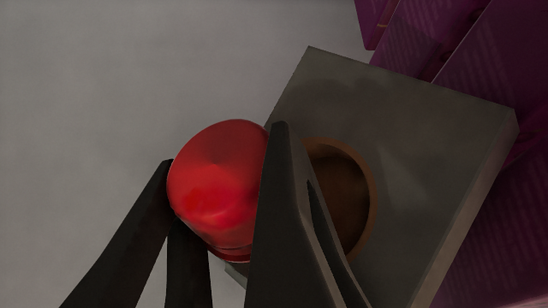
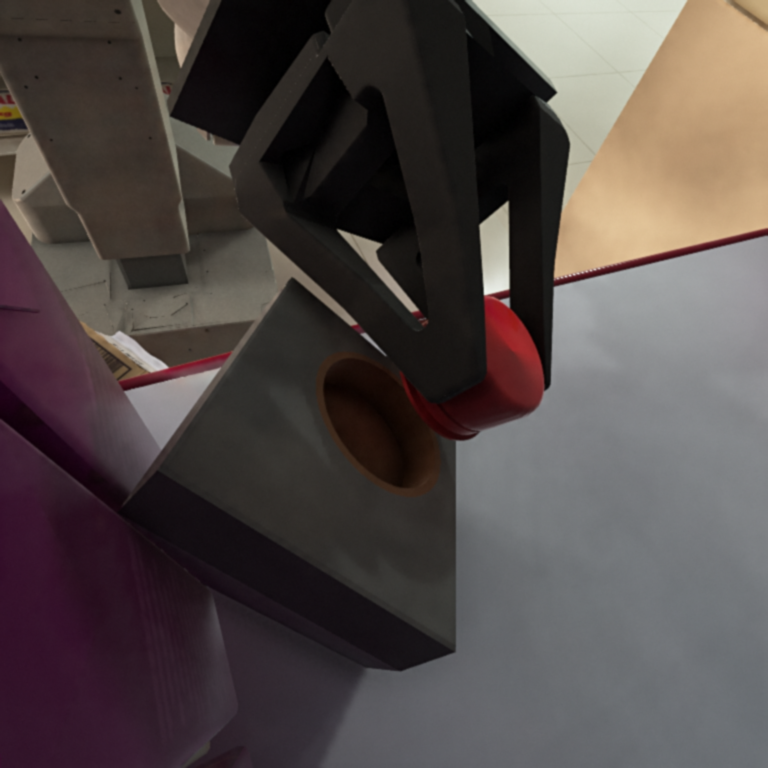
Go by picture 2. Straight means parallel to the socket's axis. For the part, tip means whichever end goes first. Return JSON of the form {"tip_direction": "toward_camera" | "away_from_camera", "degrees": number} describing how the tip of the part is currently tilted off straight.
{"tip_direction": "away_from_camera", "degrees": 11}

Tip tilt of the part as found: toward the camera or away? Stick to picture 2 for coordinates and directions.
As found, the tip is tilted 11° away from the camera.

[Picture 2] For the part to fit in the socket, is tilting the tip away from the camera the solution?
No

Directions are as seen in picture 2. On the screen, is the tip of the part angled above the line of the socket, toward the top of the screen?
Yes

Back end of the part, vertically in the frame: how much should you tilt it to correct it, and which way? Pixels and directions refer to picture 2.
10°, up

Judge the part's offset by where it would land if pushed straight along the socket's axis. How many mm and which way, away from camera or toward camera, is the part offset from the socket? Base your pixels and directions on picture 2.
8.2 mm away from the camera.
